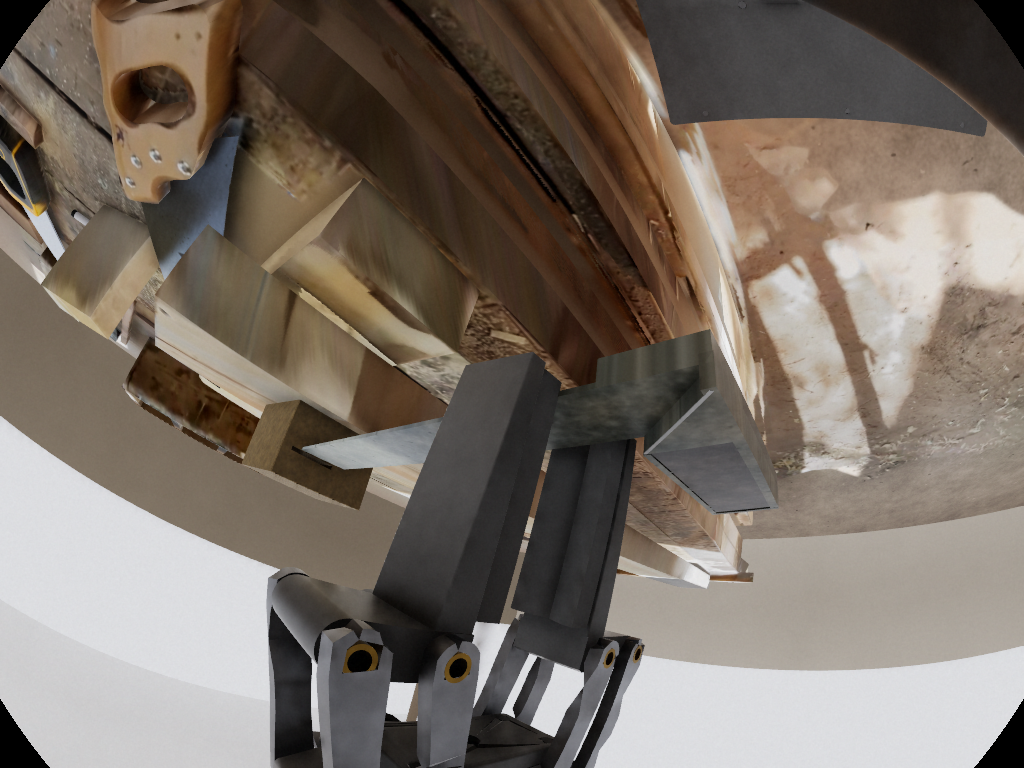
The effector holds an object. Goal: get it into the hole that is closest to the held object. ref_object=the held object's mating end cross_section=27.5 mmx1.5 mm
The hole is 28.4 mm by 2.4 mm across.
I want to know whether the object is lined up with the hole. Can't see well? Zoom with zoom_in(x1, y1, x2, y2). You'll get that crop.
zoom_in(270, 360, 480, 570)
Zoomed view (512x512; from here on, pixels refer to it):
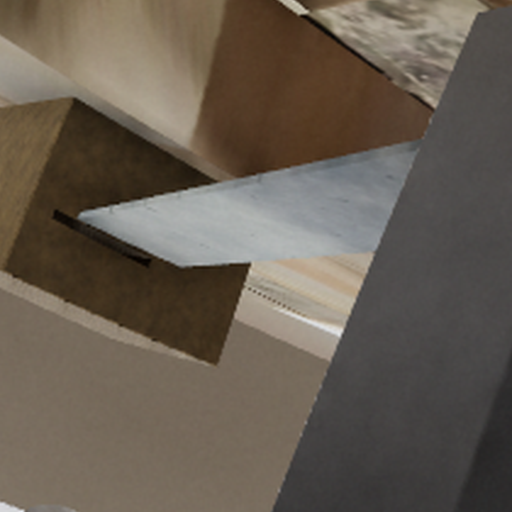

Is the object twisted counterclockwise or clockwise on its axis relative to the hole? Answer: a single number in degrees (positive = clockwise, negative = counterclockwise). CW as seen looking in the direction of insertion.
0

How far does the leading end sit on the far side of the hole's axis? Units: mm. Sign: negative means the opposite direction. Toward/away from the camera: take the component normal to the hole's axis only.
1.7

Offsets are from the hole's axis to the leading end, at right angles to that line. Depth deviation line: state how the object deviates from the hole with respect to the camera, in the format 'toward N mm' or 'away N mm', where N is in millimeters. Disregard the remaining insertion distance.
away 1.7 mm

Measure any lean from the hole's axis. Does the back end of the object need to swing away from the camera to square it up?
Yes

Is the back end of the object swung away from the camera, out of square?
No

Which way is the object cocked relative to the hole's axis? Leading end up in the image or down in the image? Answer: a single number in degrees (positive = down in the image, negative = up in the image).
5

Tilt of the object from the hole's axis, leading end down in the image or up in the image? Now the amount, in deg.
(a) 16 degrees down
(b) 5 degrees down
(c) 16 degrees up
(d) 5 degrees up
b

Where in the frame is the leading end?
(130, 240)

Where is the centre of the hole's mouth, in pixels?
(102, 239)

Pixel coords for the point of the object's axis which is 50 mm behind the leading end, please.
(233, 227)

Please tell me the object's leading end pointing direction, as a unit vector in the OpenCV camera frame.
[-0.75, 0.20, 0.64]

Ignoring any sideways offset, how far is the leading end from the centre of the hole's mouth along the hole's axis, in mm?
10.8 mm

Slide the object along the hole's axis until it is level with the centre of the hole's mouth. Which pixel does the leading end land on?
(109, 238)

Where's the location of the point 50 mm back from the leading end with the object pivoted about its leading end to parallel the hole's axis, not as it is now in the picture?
(256, 253)
